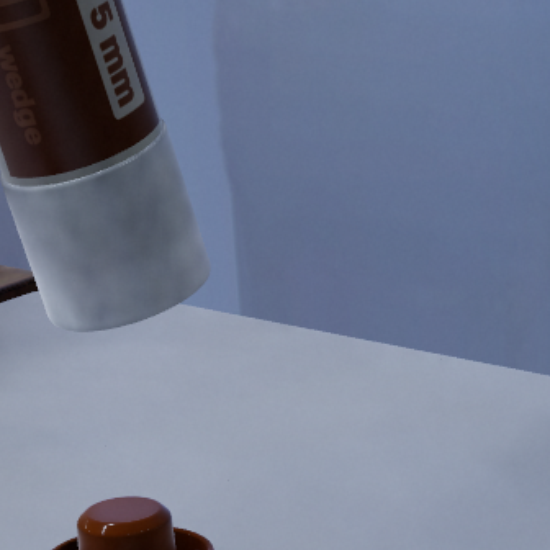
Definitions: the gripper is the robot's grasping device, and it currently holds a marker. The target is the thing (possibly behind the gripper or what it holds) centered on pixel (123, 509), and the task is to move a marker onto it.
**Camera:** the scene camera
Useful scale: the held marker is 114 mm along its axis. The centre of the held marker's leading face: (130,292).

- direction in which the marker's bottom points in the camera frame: [0.29, 0.85, 0.44]
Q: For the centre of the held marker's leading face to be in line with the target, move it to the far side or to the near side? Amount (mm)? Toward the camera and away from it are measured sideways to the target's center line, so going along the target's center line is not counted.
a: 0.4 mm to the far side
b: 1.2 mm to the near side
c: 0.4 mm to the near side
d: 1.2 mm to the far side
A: b
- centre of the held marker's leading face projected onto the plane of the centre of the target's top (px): (149,502)
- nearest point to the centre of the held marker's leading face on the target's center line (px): (102,298)
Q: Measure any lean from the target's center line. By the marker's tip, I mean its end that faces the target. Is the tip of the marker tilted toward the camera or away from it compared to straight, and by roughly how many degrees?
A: Away from the camera, 6°
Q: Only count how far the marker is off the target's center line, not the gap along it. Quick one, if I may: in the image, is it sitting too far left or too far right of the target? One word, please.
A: right
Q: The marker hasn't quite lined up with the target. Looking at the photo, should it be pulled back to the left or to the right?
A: It should be pulled back to the left.
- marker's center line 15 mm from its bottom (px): (86,163)
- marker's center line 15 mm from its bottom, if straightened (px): (117,153)
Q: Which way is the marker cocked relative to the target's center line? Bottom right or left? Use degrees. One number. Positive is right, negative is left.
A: +12
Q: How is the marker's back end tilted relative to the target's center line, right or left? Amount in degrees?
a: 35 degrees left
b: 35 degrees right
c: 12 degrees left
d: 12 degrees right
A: c
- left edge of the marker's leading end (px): (49,317)
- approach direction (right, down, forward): [0.08, 0.93, 0.36]
